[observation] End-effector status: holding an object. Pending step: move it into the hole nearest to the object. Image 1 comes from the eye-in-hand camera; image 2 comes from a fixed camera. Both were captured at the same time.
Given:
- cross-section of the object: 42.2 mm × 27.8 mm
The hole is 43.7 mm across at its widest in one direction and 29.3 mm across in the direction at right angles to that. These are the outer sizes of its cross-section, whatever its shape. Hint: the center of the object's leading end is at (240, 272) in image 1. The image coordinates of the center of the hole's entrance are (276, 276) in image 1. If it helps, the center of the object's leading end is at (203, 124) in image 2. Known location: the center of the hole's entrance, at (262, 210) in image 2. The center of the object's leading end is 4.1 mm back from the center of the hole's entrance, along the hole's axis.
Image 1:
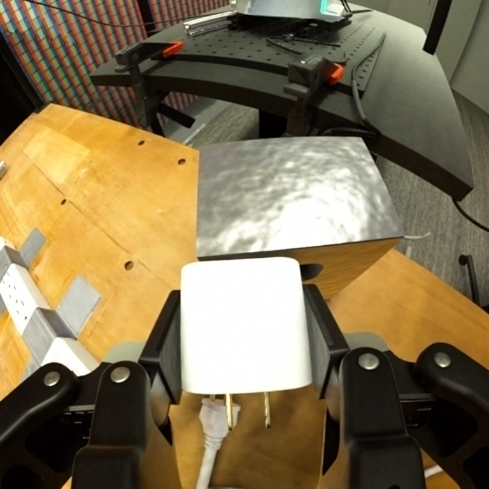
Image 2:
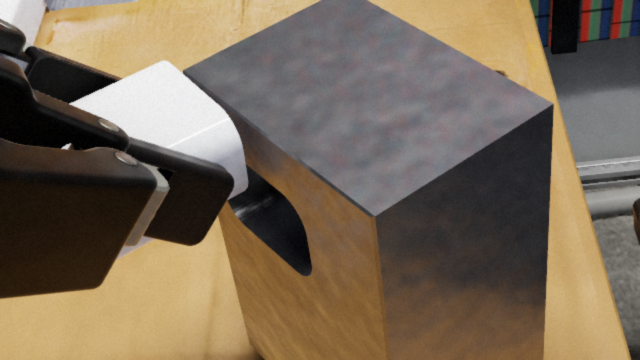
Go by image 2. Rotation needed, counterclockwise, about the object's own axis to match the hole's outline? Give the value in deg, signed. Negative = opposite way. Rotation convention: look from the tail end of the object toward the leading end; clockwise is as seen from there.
3

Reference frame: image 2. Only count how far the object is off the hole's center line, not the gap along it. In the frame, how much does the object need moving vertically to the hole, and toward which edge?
28.4 mm, toward the bottom edge

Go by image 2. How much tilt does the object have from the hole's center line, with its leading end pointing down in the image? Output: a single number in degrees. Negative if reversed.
1

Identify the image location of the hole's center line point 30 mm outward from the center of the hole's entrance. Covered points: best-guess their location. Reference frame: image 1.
(283, 339)

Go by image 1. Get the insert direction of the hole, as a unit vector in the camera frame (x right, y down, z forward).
[-0.08, -0.91, 0.42]

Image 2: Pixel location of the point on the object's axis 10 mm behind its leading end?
(172, 140)

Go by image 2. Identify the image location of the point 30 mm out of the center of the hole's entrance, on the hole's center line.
(170, 264)

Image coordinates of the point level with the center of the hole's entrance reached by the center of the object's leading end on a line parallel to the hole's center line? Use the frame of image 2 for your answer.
(216, 117)

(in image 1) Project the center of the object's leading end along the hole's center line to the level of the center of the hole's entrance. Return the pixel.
(239, 262)
